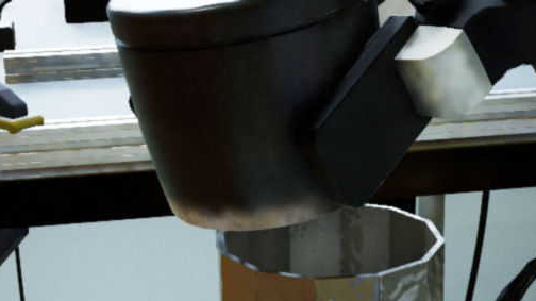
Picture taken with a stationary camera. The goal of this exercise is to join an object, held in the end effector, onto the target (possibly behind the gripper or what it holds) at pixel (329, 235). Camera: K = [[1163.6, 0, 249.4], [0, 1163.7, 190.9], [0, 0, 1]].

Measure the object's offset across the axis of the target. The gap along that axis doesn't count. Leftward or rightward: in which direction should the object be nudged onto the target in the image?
Rightward
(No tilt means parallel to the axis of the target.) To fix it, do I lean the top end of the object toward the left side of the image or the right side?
Right side
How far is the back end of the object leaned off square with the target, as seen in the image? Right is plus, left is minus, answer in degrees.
-10°
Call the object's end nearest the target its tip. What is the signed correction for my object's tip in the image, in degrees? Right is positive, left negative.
-10°
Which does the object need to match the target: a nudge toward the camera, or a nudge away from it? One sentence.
It needs a nudge toward the camera.
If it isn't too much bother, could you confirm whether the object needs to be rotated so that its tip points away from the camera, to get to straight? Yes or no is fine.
No
